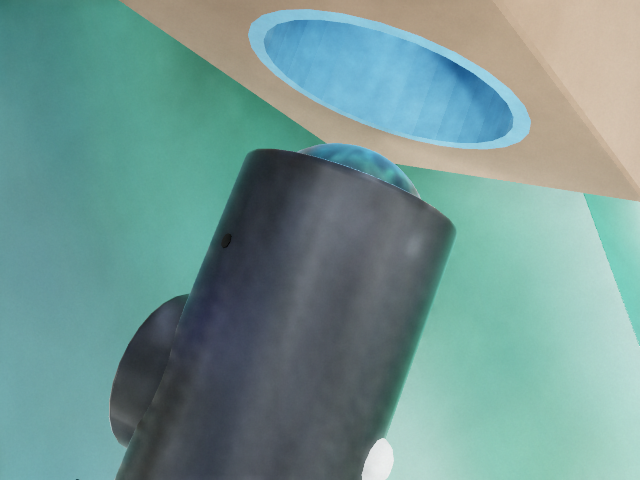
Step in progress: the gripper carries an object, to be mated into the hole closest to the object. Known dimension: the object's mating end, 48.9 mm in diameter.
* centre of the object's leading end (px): (367, 152)
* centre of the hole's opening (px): (385, 88)
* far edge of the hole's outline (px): (373, 123)
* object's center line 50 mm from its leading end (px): (285, 367)
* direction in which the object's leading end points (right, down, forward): [0.35, -0.93, 0.13]
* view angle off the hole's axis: 71°
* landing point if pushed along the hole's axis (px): (384, 106)

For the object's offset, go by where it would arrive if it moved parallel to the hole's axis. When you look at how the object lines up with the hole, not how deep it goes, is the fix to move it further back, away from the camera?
No

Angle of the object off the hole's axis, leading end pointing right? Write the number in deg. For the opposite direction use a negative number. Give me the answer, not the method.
1

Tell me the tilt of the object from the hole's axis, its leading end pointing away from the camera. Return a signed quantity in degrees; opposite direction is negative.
2
